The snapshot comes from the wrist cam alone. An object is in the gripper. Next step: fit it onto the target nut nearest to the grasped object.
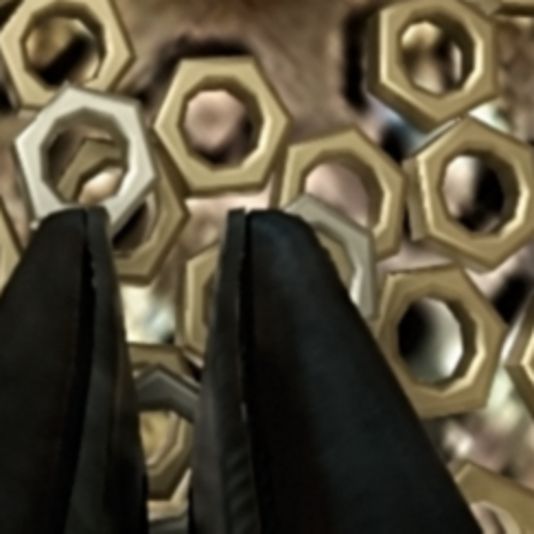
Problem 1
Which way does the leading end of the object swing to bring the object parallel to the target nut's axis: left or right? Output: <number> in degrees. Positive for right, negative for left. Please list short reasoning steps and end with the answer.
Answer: Leading end at (159, 458)
10 mm back along its center line: (158, 477)
If it were straight, that would be at (188, 461)
The difference has a component of 29.5 px left
At about 20.97 px/mm, that's 29.5 / 20.97 = 1.4 mm
Its tail end leans asin(1.4 / 10) = 8° that way, so its leading end points right
Answer: -8
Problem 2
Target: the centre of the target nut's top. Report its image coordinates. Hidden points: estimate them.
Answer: (137, 419)
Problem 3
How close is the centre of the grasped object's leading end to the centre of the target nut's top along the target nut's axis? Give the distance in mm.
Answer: Can't tell exactly from nearly end-on: about 8 to 21 mm. A look from the side would settle it.
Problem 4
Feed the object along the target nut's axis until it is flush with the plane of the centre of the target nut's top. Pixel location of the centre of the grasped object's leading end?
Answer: (135, 454)
